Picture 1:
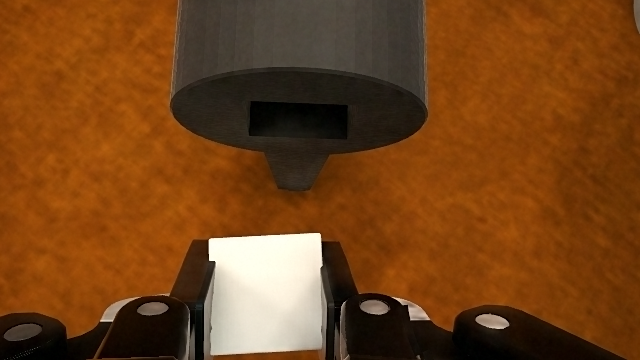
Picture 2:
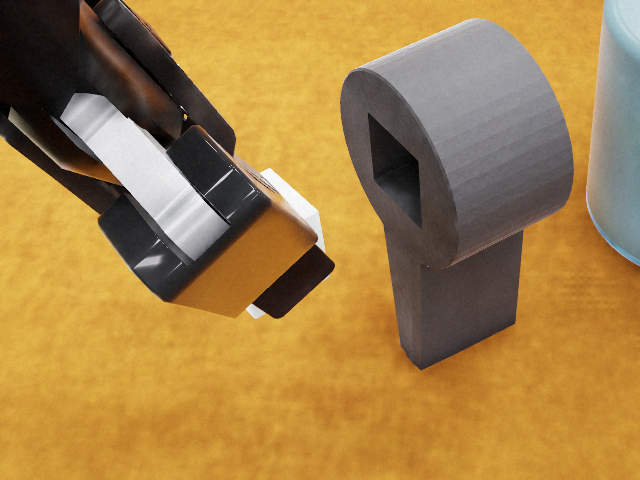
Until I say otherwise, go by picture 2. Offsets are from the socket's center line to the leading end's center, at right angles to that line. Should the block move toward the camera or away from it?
toward

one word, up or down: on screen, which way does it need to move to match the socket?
up

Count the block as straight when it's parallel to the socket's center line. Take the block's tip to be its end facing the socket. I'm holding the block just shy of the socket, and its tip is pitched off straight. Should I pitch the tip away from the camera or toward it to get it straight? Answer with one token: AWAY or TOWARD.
TOWARD

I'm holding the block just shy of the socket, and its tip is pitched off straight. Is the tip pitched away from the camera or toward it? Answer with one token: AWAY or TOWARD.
AWAY

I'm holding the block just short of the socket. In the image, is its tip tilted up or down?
Up

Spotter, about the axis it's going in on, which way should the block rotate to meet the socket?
Clockwise

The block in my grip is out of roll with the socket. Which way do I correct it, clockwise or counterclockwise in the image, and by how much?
Clockwise, by 3.2°.
